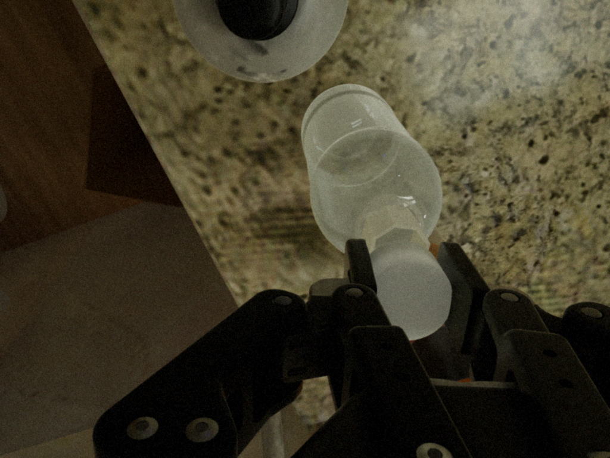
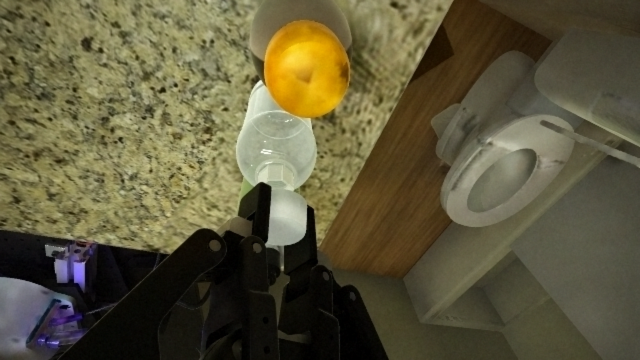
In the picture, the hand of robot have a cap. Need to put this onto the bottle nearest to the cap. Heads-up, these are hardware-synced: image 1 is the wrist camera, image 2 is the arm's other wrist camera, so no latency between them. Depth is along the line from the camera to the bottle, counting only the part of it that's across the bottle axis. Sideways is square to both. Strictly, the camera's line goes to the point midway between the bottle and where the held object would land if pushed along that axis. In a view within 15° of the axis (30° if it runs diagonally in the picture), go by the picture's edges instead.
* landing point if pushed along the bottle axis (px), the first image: (391, 260)
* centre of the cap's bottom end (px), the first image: (399, 279)
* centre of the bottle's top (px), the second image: (275, 193)
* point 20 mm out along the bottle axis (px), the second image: (274, 216)
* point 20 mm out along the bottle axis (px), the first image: (412, 282)
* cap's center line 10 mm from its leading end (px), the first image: (404, 291)
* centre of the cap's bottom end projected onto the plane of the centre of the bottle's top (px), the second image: (282, 191)
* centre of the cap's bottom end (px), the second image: (282, 205)
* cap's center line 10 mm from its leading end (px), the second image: (280, 219)
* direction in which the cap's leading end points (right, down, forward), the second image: [-0.02, -0.74, 0.68]
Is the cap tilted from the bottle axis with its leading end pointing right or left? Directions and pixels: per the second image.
right
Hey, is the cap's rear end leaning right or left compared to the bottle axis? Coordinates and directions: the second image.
left
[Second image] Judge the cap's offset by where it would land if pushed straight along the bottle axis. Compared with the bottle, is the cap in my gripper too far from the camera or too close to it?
It's too close to the camera.
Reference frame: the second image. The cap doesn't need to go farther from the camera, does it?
Yes, it does.
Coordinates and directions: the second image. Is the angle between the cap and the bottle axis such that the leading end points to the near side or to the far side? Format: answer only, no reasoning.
near side
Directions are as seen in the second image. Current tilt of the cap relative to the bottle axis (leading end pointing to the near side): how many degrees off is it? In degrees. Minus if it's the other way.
12
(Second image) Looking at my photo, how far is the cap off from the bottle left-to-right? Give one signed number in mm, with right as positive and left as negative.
+4 mm
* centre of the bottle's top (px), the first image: (399, 251)
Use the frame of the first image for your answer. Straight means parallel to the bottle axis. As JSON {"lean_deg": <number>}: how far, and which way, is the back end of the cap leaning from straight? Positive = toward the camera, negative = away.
{"lean_deg": 12}
